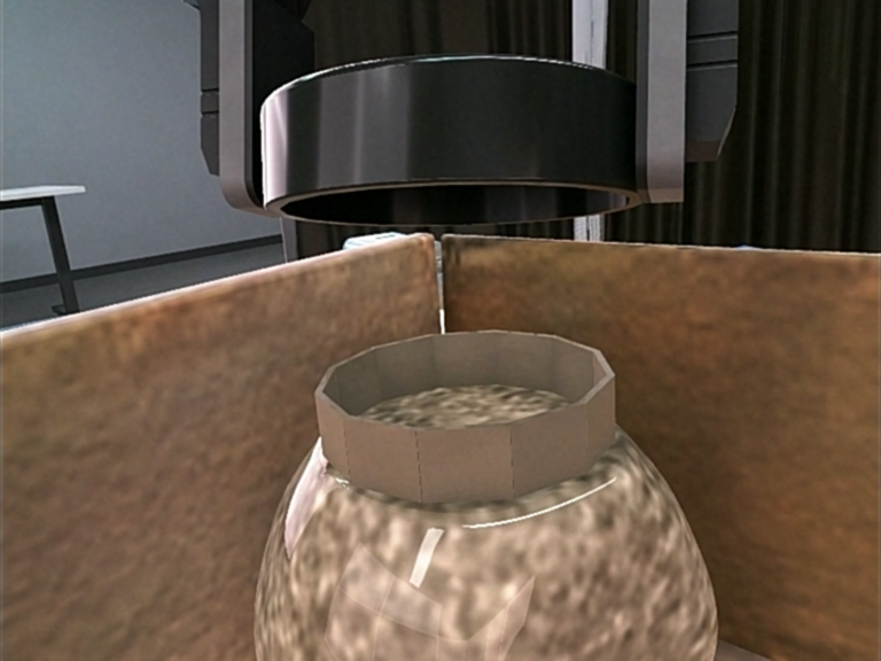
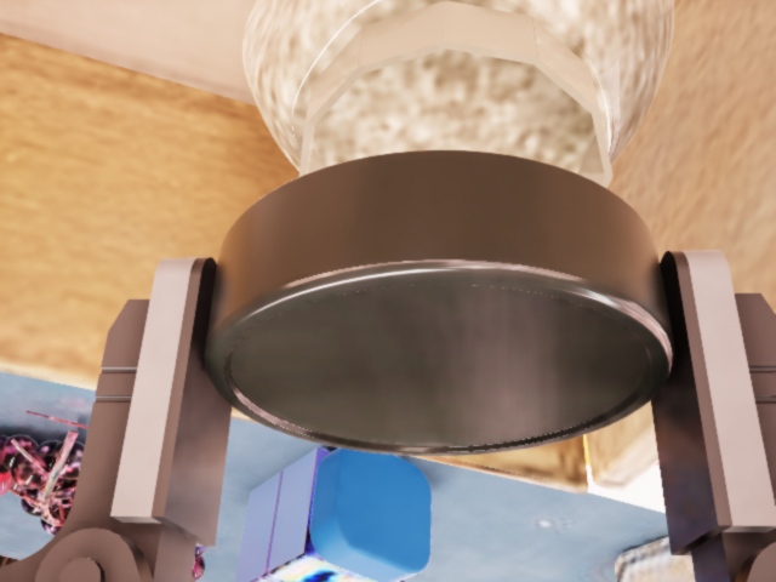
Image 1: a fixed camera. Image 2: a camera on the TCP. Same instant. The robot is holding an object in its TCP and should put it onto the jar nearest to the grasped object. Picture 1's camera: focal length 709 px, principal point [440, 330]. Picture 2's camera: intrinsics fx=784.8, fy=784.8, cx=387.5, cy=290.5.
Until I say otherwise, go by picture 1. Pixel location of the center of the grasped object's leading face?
[454, 209]

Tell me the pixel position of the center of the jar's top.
[463, 370]

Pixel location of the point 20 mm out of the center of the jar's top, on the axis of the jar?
[456, 272]

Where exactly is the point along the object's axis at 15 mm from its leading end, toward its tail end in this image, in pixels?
[452, 123]

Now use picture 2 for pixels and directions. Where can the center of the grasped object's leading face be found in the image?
[434, 286]

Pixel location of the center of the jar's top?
[451, 183]

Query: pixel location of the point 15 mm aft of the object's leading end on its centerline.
[435, 376]

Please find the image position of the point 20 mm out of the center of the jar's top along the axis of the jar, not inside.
[452, 259]

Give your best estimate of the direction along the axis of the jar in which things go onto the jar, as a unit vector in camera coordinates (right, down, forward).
[0.05, -0.74, 0.67]

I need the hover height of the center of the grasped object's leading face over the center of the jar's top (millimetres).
32.7 mm

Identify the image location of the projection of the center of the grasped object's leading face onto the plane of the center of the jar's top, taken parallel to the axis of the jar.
[436, 153]

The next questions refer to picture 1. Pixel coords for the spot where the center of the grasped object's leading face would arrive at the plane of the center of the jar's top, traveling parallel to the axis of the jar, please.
[466, 383]

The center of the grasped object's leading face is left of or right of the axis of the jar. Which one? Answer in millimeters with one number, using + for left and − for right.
-0.5

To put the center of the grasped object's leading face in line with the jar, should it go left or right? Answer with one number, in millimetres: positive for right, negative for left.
-0.5

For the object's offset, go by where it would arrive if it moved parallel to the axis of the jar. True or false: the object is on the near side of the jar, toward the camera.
True

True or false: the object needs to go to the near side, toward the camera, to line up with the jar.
False

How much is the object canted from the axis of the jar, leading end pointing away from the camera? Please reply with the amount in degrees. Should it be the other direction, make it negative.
-13

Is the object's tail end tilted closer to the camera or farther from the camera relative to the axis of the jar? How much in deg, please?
Farther, 13°

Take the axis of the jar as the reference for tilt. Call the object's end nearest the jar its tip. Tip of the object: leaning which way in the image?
Left

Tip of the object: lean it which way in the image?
Right

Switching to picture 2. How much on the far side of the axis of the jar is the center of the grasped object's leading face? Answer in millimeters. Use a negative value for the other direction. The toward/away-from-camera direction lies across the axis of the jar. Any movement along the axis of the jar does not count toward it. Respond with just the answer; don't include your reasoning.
-7.0
